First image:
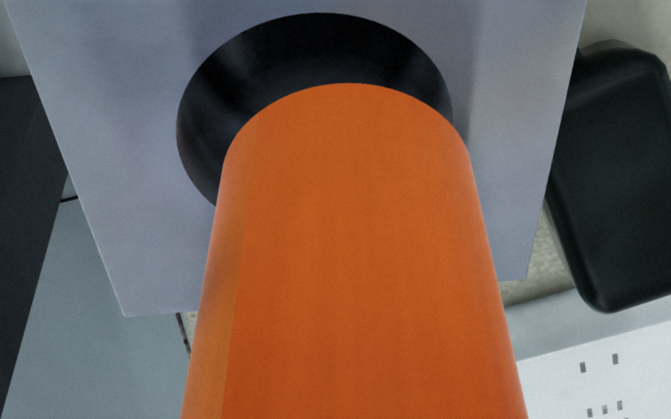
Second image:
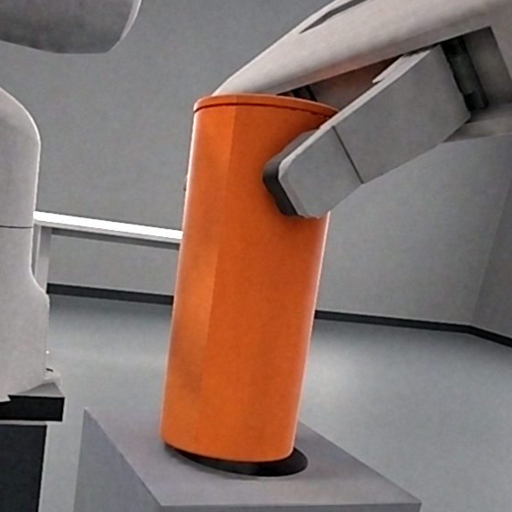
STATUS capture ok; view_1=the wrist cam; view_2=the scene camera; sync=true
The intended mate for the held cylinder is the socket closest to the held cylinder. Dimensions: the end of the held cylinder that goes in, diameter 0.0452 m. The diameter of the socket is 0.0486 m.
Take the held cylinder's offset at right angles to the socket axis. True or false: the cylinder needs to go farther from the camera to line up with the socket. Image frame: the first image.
False
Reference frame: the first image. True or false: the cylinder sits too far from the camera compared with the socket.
True
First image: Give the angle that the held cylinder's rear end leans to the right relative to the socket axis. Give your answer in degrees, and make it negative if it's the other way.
-5
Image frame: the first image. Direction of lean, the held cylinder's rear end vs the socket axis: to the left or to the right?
Left
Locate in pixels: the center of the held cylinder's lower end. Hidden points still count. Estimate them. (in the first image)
(346, 185)
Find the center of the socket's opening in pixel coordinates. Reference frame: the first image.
(316, 138)
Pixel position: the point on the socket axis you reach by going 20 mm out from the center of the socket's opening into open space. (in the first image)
(326, 213)
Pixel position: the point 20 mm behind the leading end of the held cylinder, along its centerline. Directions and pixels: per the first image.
(348, 267)
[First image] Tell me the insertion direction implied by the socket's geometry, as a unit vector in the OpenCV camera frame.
[-0.10, -0.67, 0.73]
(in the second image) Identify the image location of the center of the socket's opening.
(238, 450)
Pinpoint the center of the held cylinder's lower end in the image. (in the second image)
(225, 442)
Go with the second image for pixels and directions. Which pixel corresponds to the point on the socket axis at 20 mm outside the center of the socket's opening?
(248, 395)
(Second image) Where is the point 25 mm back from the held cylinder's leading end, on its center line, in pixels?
(234, 369)
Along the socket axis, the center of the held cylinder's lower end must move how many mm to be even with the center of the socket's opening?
4.6 mm
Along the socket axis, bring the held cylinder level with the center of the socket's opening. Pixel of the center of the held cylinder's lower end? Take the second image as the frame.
(222, 454)
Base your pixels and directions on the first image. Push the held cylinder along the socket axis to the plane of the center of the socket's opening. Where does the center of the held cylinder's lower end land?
(344, 170)
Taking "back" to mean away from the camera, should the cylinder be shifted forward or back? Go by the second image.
back
